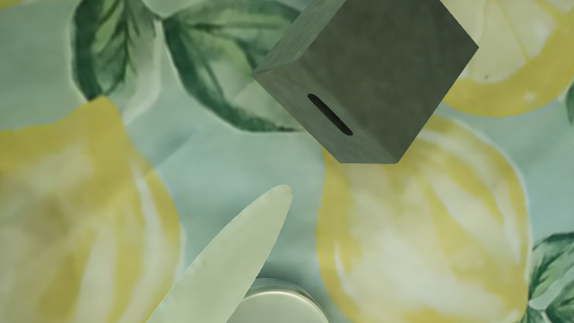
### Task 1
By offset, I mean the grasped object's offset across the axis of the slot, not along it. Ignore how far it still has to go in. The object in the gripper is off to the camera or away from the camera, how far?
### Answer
Away from the camera, 1.6 mm.
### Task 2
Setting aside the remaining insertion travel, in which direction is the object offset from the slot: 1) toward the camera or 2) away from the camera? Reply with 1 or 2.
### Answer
2
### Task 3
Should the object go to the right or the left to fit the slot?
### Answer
It should go to the left.
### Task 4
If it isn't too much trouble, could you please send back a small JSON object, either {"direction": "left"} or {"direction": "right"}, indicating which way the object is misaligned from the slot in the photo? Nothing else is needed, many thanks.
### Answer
{"direction": "right"}
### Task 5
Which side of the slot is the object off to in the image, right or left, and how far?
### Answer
Right, 2.0 mm
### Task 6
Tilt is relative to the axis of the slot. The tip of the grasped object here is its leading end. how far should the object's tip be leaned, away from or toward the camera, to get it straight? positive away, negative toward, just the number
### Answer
-12°
